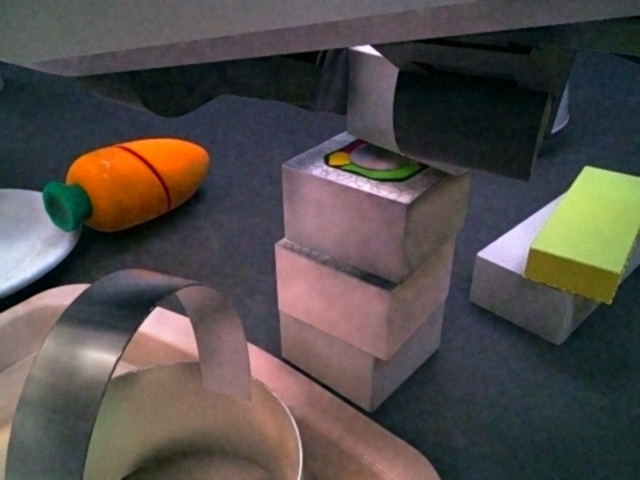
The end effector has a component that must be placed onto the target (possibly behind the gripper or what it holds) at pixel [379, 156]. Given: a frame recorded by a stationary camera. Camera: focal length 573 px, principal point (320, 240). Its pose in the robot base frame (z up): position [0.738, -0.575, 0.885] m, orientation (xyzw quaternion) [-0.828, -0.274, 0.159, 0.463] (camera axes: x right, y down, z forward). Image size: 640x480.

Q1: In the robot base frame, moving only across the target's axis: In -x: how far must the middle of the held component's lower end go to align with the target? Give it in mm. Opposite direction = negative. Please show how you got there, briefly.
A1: Move right ≈ -16.4 mm, along [0.89, 0.46, 0.00]
Move away from the camera ≈ -7.6 mm, along [-0.46, 0.89, 0.00]
x: -16.4 × 0.89 + -7.6 × -0.46 = -11.1 mm
Final answer: +11.1

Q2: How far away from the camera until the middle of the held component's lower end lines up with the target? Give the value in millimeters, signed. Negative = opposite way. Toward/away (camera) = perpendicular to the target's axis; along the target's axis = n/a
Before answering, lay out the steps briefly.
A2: Leading end at (443, 136), target at (379, 156)
Gap along the axis ≈ 3.7 mm
Pushed straight on, it lands at (442, 149)
Its miss has a component of 11.0 px away from the camera
Scale that way ≈ 1.45 px/mm
Offset = 11.0 / 1.45 = 7.6 mm
Final answer: -7.6

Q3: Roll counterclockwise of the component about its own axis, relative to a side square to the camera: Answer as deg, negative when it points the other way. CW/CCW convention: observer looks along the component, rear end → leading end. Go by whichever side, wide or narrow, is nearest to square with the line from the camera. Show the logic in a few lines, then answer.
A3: Across its leading end, its midline runs from (392, 118) to (503, 156)
Square to the camera, that would run from (375, 131) to (515, 140)
So it's rolled about 35° clockwise
Final answer: -35

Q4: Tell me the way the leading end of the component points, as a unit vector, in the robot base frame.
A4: [0.00, 0.02, -1.00]

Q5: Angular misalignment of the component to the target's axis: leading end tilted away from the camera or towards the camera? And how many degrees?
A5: Away, 1°

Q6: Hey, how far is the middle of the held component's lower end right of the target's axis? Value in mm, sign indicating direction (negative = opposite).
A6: +16.4

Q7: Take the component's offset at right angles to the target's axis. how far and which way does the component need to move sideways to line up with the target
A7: 16.4 mm left

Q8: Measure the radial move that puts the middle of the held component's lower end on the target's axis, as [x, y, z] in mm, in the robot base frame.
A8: [-11.1, -14.3, 0.0]

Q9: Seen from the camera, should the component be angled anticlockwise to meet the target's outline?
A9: Yes

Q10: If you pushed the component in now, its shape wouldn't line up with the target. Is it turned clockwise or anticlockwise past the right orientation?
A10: It's turned clockwise past it.
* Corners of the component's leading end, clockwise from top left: (345, 136), (433, 103), (543, 135), (457, 179)
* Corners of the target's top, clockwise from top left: (278, 162), (358, 122), (476, 150), (408, 202)
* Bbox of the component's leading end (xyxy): [345, 103, 543, 179]
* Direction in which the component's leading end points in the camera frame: [0.02, 0.85, 0.53]
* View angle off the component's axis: 68°
